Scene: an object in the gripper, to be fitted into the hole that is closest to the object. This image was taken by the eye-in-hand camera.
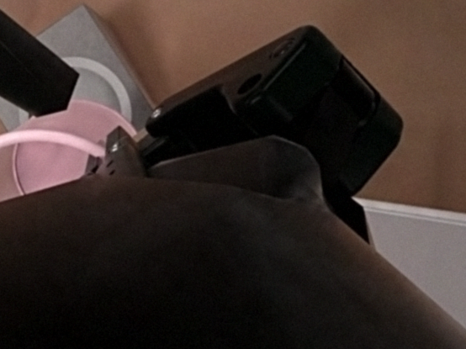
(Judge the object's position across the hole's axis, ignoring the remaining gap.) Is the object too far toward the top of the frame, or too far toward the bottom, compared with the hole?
Too far toward the bottom
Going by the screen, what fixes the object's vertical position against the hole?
Bring it higher
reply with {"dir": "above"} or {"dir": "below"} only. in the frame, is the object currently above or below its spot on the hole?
{"dir": "below"}
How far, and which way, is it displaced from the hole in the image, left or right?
25 mm right
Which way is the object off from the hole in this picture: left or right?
right
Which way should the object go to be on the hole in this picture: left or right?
left
